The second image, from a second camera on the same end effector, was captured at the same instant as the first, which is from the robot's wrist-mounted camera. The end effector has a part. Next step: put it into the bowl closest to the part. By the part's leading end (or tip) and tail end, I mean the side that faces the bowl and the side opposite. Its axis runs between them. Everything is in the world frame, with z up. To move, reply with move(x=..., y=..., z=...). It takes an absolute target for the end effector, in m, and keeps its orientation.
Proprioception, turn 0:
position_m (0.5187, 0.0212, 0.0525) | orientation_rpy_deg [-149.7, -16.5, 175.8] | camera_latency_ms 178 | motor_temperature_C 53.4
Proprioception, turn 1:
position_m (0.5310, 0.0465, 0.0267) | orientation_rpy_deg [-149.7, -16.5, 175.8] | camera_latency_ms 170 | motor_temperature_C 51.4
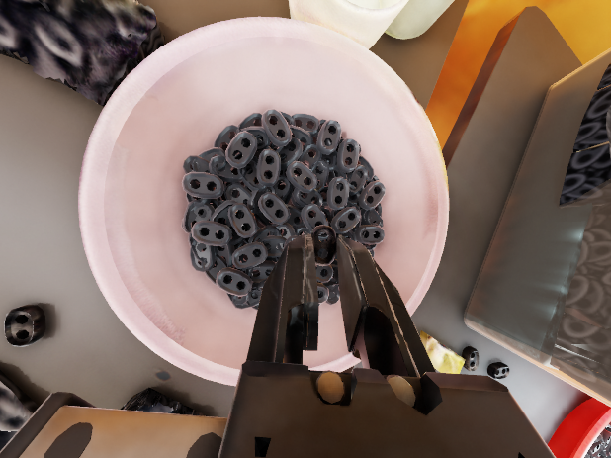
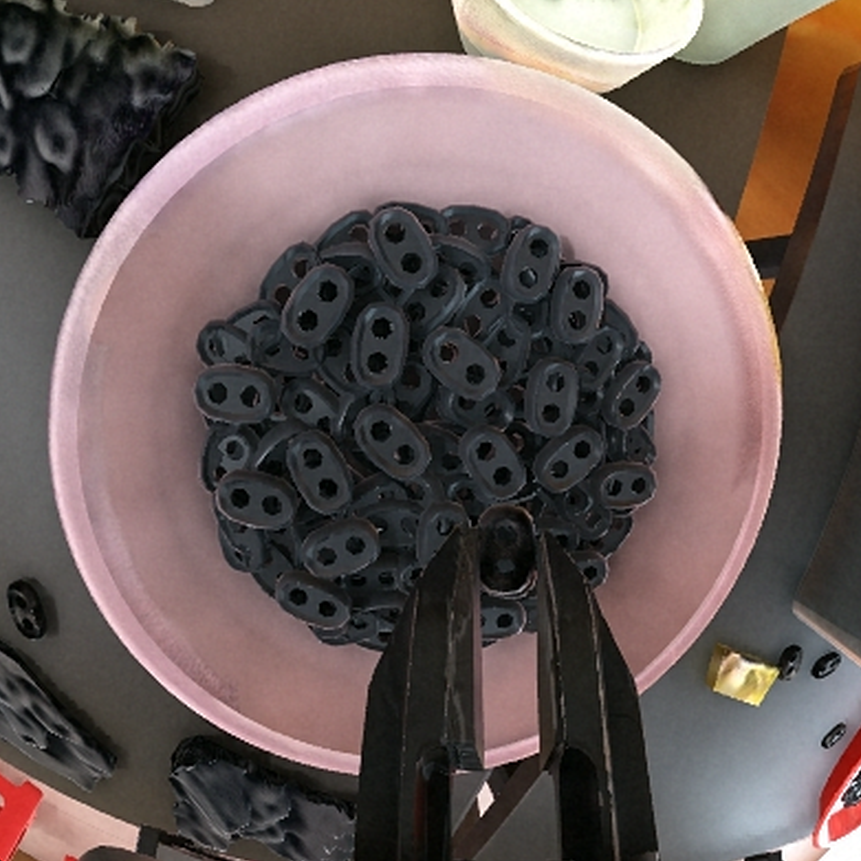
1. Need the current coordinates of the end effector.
(0.5310, 0.0465, 0.0267)
